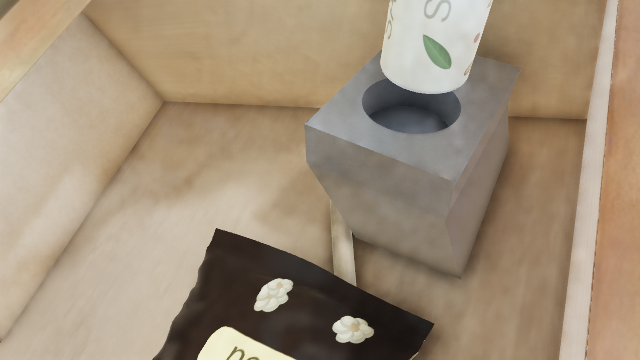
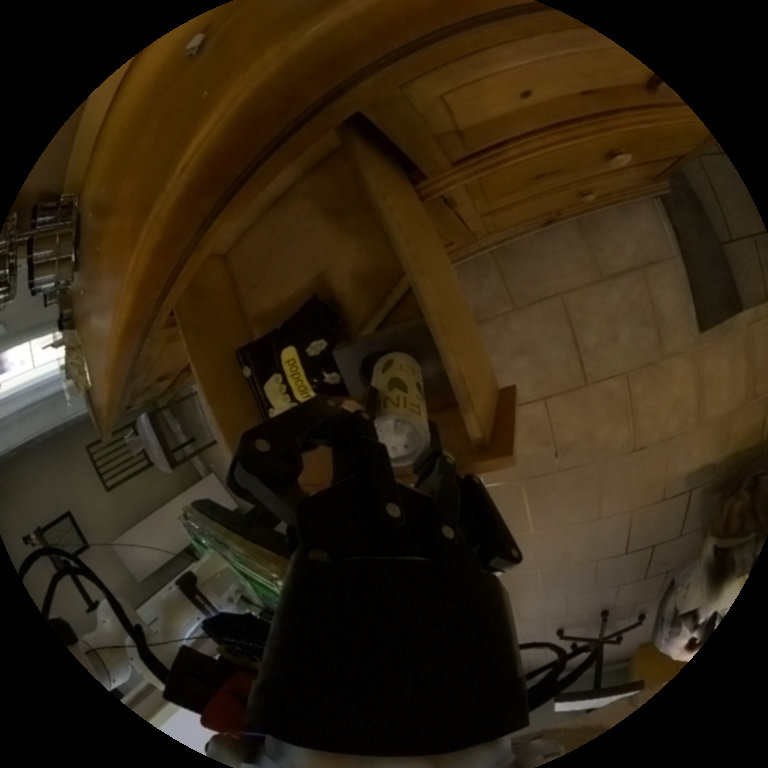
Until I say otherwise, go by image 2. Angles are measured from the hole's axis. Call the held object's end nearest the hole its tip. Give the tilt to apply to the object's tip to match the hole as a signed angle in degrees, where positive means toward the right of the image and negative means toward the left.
+2°
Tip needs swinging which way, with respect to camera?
Away from the camera.
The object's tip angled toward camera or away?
toward
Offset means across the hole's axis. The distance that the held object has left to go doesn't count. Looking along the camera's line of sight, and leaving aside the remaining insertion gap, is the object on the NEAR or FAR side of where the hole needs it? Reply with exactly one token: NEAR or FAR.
NEAR
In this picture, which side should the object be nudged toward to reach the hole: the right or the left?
It should be nudged toward the left.
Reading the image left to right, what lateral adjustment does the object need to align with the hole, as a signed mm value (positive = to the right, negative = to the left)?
-11.6 mm
